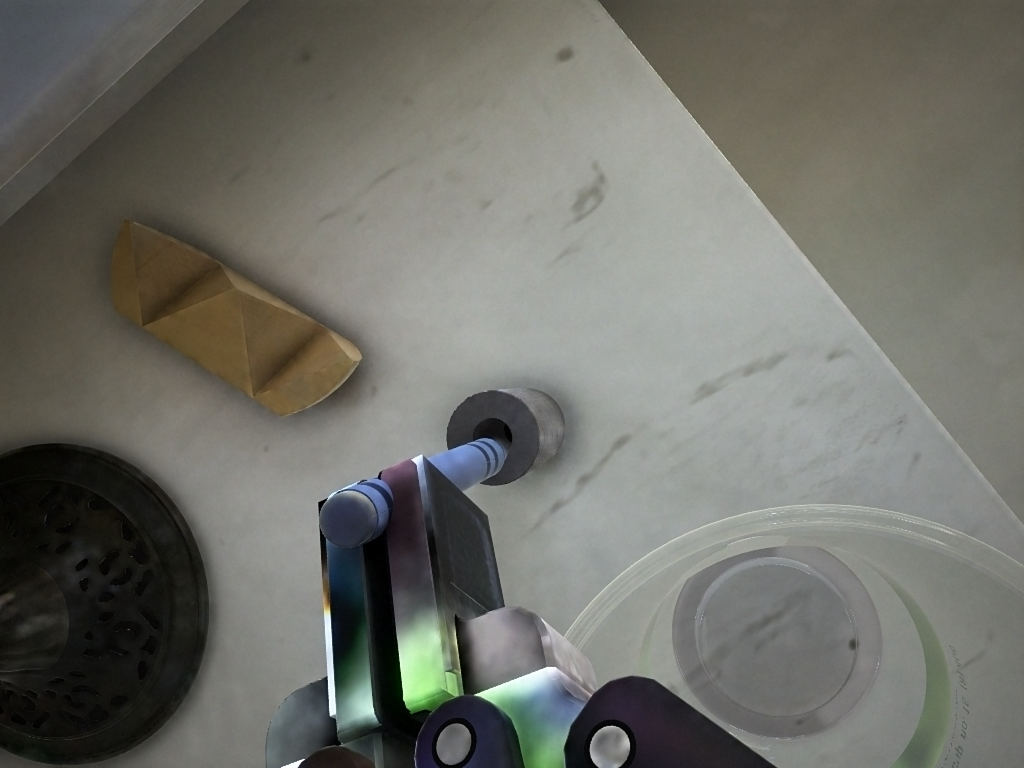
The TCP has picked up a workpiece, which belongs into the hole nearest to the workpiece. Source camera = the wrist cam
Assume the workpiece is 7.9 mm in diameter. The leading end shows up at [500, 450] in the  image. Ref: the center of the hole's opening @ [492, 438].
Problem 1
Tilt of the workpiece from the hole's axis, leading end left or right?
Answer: right

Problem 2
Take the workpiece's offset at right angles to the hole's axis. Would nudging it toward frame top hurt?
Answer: No

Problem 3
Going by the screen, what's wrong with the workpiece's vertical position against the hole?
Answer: It's low

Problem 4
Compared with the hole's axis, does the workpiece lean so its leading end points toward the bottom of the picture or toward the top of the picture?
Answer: up

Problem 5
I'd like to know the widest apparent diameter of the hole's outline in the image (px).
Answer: 40

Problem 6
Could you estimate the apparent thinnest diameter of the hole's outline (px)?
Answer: 39

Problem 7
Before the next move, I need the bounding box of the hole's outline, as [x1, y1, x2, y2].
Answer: [472, 418, 512, 458]

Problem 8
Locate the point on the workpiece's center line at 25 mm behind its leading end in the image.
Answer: [468, 465]

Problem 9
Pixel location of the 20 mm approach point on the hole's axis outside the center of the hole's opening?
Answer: [472, 444]

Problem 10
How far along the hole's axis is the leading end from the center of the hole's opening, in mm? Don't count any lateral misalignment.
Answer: Hard to tell when looking along the axis: roughly 4 to 26 mm. A side view would settle it.

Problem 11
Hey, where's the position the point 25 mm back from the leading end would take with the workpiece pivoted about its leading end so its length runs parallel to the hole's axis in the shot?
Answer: [475, 460]

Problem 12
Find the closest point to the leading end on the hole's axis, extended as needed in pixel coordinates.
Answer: [485, 440]

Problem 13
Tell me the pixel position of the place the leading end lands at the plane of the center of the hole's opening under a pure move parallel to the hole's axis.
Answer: [506, 448]

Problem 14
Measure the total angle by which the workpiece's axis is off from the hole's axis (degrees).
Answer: 4
